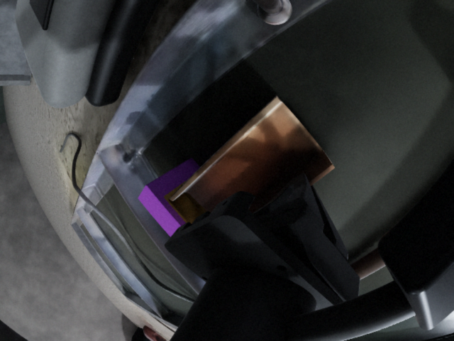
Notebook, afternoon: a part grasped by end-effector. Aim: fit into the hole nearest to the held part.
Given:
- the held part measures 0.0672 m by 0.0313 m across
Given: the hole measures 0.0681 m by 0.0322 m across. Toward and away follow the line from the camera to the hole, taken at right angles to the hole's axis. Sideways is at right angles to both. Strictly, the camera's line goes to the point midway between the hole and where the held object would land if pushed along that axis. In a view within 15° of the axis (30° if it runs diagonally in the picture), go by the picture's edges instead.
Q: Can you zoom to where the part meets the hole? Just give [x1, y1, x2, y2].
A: [80, 80, 330, 330]
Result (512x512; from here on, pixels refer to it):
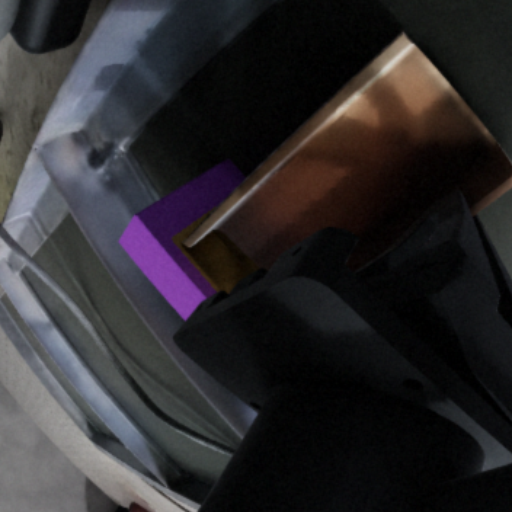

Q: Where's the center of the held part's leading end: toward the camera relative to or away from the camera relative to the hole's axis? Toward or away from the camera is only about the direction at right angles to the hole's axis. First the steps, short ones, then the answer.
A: Leading end at (247, 275), hole at (243, 278)
Gap along the axis ≈ 10.1 mm
Pushed straight in, it lands at (237, 282)
Its miss has a component of 8.0 px toward the camera
Scale that way ≈ 1.54 px/mm
Offset = 8.0 / 1.54 = 5.2 mm
So: Toward

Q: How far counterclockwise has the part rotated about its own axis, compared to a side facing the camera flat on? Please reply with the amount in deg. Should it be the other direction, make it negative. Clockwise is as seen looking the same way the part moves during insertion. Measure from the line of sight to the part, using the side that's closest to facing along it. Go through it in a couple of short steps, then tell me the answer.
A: Across its leading end, its midline runs from (197, 226) to (295, 319)
Square to the camera, that would run from (205, 220) to (290, 328)
So it's rolled about 13° counterclockwise
So: 13

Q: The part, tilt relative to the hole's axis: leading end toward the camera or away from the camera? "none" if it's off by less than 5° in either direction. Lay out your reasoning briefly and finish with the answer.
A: Leading end at (247, 275)
50 mm back along its center line: (319, 217)
If it were straight, that would be at (308, 227)
The difference has a component of 16.4 px away from the camera
At about 1.52 px/mm, that's 16.4 / 1.52 = 10.8 mm
Its rear end leans asin(10.8 / 50) = 12° that way, so its leading end points toward the camera
So: Toward

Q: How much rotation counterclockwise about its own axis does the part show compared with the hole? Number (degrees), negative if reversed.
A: 8

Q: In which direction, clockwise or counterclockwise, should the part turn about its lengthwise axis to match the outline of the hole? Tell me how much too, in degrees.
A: Clockwise, 8°
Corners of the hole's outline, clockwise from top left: (179, 243), (218, 214), (302, 307), (272, 346)
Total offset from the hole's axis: 5.2 mm
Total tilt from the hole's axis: 12°
